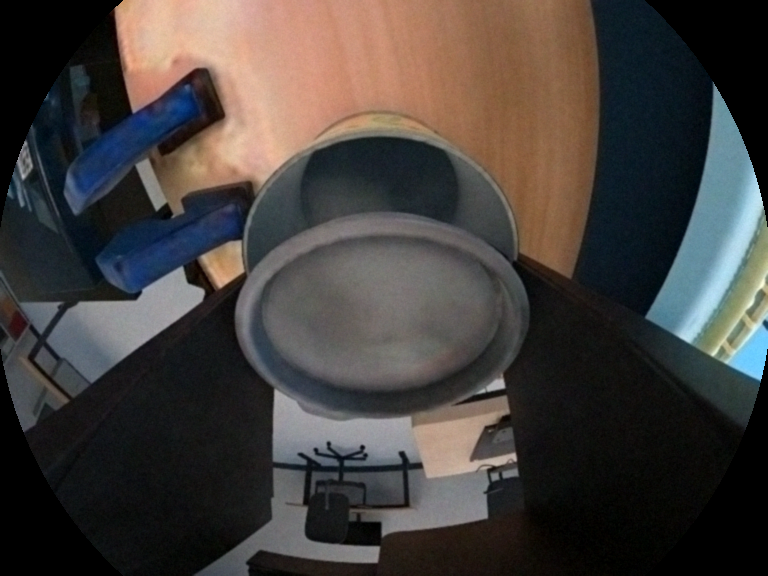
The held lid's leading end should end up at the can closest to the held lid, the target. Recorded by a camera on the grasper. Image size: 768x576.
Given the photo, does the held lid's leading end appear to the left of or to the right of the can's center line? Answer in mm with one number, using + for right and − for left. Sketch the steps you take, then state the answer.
Leading end at (382, 328), can at (381, 281)
Gap along the axis ≈ 3.2 mm
Pushed straight in, it lands at (382, 318)
Its miss has a component of 0.4 px right
Scale that way ≈ 4.28 px/mm
Offset = 0.4 / 4.28 = 0.1 mm
Answer: 0.1
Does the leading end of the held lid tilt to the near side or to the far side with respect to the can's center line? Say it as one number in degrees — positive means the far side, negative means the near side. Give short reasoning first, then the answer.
Leading end at (382, 328)
10 mm back along its center line: (383, 362)
If it were straight, that would be at (383, 362)
The difference has a component of 0.4 px to the near side
At about 2.56 px/mm, that's 0.4 / 2.56 = 0.2 mm
Its rear end leans asin(0.2 / 10) = 1° that way, so its leading end points to the far side
Answer: 1
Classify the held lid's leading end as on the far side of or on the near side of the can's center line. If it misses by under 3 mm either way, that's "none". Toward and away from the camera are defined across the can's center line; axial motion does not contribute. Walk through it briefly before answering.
Leading end at (382, 328), can at (381, 281)
Gap along the axis ≈ 3.2 mm
Pushed straight in, it lands at (382, 318)
Its miss has a component of 37.3 px to the far side
Scale that way ≈ 3.14 px/mm
Offset = 37.3 / 3.14 = 11.9 mm
Answer: far side
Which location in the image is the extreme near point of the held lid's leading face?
(380, 210)
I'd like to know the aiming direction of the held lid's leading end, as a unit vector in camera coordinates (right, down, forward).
[-0.03, -0.63, 0.78]
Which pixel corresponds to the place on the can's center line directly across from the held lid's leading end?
(381, 290)
